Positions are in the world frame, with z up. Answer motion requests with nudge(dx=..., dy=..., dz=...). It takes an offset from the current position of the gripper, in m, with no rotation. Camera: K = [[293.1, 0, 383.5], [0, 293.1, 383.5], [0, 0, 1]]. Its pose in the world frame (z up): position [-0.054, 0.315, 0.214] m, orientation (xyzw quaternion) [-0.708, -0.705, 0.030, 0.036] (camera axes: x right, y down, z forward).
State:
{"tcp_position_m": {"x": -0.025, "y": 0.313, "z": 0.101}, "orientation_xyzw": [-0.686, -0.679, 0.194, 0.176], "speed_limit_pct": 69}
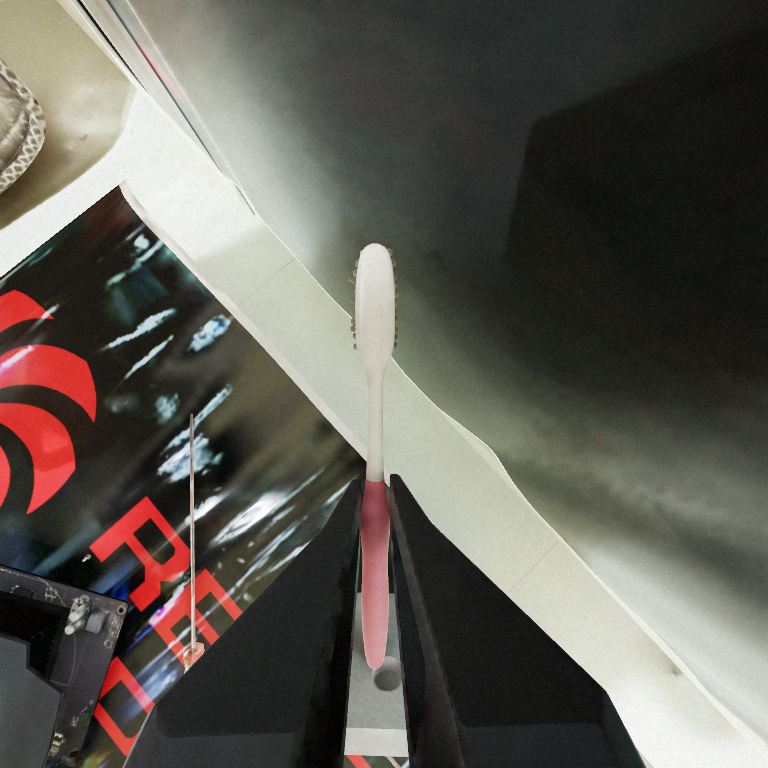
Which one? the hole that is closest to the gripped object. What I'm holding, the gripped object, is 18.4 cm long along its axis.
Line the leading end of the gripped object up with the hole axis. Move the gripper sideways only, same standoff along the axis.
nudge(dx=0.001, dy=0.006, dz=0.001)
